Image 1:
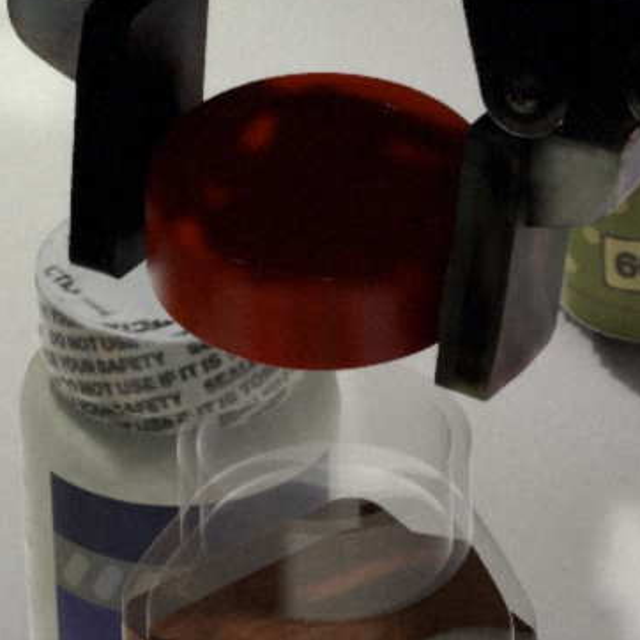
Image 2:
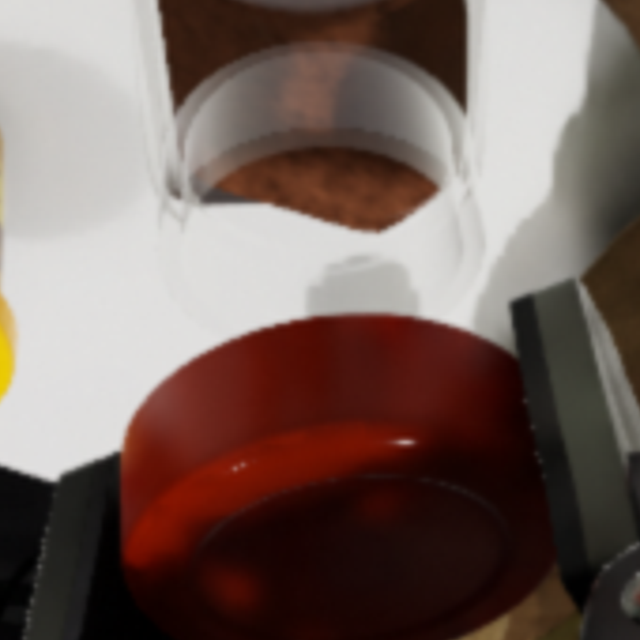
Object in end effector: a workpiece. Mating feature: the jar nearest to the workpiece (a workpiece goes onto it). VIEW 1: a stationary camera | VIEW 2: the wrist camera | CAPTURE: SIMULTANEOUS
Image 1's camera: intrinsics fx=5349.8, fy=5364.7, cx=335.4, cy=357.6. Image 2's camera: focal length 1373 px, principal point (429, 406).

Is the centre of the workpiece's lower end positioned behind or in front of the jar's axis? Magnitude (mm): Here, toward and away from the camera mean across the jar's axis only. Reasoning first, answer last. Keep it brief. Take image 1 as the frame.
Image 1: leading end at (322, 260), jar at (324, 439)
Image 2: leading end at (339, 453), jar at (323, 256)
Let g be the gap along the axis, d the offset away from image 1's camera, and s the offset to the right in image 1
s ≈ 0.4 mm
In image 1 it looks 22.5 mm out along the axis: 0.79 g + 0.61 d = 22.5
In image 2 it looks 20.3 mm out along the axis: 0.72 g - 0.42 d - 0.56 s = 20.3
Solving: g = 28.5 mm, d = 0.0 mm
Final answer: 0.0 mm
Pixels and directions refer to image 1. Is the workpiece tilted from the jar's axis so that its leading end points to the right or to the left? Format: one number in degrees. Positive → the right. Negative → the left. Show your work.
Leading end at (322, 260)
10 mm back along its center line: (322, 197)
If it were straight, that would be at (320, 194)
The difference has a component of 1.8 px to the right
At about 8.01 px/mm, that's 1.8 / 8.01 = 0.2 mm
Its tail end leans asin(0.2 / 10) = 1° that way, so its leading end points to the left
Final answer: -1
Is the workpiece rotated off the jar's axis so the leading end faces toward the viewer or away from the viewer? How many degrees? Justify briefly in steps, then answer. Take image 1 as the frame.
If it were straight, the workpiece would be seen about 54° from end-on
It's seen about 51° from end-on
Its tail end leans 54 - 51 = 3° toward the viewer, so its leading end points away from the viewer
Final answer: away, 3°
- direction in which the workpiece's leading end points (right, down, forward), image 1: [0.00, 0.77, 0.64]
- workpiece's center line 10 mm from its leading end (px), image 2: (349, 535)
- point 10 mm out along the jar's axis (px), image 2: (327, 320)
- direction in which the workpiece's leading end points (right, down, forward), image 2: [-0.14, -0.79, 0.60]
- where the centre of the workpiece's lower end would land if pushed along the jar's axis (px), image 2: (327, 255)
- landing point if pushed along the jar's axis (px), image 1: (327, 440)
